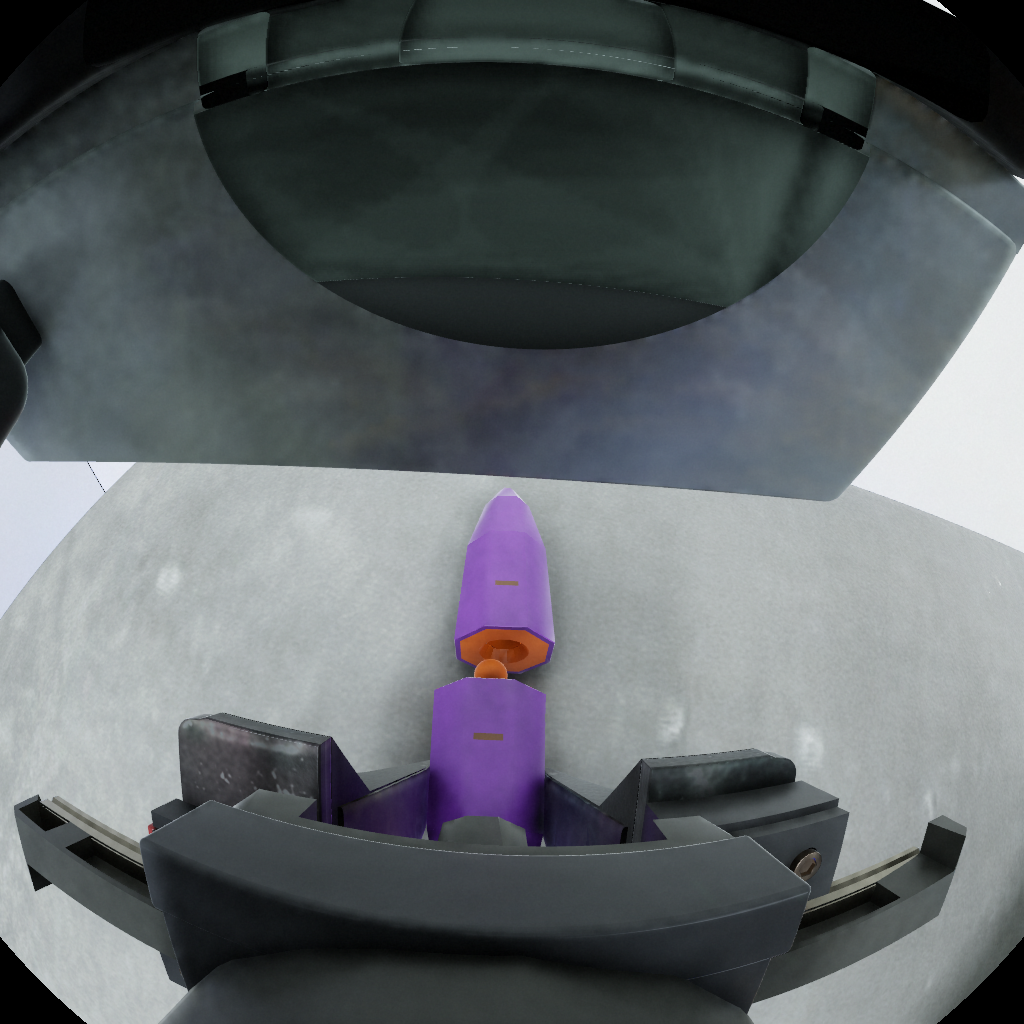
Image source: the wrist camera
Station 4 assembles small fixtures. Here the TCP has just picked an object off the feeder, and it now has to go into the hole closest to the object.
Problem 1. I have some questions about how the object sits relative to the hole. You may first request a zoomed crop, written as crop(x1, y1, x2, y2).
crop(420, 550, 620, 750)
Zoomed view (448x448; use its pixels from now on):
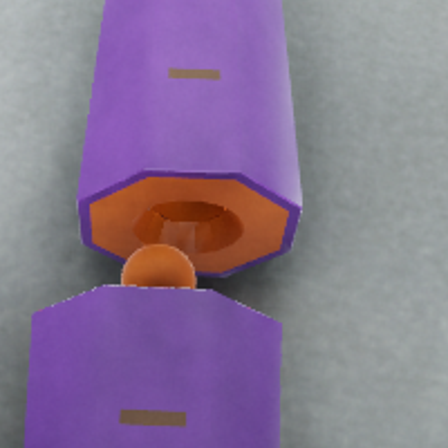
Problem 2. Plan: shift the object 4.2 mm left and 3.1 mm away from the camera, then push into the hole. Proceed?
No. That move goes the wrong way. Shift the object 4.2 mm right and 3.1 mm away from the camera. Then push it straight in.
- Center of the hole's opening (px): (188, 227)
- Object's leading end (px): (159, 248)
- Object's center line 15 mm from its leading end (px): (156, 338)
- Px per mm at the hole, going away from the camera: 3.0
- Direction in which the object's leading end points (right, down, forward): [0.01, -0.68, 0.74]
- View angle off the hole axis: 62 degrees
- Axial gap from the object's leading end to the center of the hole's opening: 5.4 mm
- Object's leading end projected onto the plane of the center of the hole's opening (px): (160, 217)
